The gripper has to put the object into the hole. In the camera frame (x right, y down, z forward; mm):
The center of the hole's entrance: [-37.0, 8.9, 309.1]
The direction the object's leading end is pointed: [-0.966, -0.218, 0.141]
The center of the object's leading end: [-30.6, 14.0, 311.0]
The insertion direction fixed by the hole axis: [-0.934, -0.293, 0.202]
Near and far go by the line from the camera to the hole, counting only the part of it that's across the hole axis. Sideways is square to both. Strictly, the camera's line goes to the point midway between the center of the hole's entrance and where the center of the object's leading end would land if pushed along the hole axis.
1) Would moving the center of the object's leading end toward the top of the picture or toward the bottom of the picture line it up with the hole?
Up

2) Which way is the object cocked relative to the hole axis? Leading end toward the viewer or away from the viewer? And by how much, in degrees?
Toward, 3.2 degrees

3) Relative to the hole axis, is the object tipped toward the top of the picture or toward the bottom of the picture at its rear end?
Up

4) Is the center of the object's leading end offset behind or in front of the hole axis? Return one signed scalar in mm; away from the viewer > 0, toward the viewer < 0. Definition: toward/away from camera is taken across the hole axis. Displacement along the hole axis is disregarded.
3.6
